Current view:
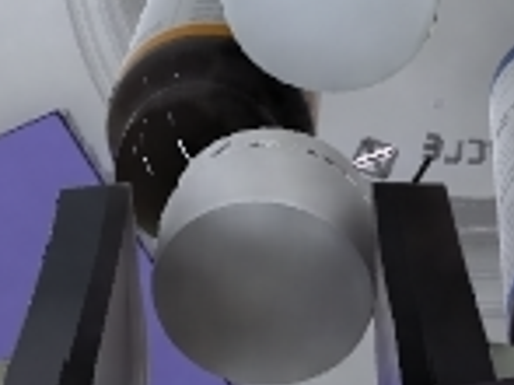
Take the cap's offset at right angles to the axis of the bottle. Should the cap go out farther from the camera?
Yes
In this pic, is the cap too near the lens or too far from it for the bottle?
Too near
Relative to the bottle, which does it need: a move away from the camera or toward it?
away
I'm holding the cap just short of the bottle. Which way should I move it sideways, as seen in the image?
Left.
